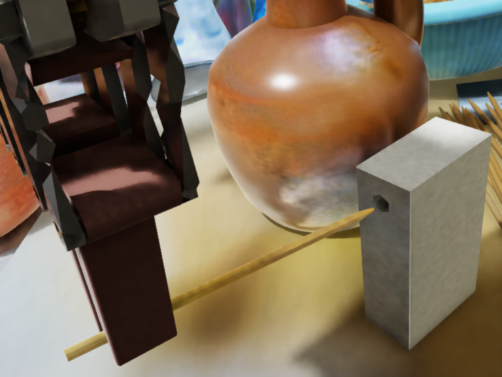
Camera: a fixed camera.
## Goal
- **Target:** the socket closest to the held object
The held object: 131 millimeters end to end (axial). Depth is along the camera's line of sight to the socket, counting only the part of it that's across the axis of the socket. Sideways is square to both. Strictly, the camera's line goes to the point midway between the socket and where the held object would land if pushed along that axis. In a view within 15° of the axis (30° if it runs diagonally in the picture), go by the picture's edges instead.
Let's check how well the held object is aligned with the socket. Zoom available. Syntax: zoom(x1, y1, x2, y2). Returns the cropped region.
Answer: zoom(310, 170, 410, 270)
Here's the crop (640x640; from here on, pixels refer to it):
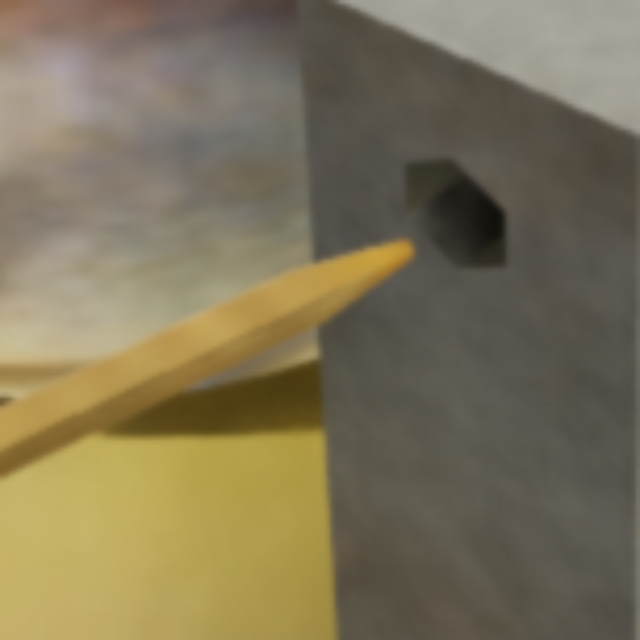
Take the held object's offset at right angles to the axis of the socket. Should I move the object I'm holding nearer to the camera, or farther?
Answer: I should move it farther.
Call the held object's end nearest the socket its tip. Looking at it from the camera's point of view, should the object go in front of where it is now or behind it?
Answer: behind
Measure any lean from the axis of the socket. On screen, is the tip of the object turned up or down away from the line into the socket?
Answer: down
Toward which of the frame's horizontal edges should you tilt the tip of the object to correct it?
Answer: Toward the top edge
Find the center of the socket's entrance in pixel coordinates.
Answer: (454, 214)
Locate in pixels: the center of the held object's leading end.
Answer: (406, 248)
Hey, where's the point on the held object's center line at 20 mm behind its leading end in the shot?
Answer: (178, 356)
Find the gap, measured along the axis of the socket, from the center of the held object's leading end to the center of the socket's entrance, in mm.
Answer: 5.4
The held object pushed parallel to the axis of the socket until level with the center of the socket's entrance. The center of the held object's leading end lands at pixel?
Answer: (461, 211)
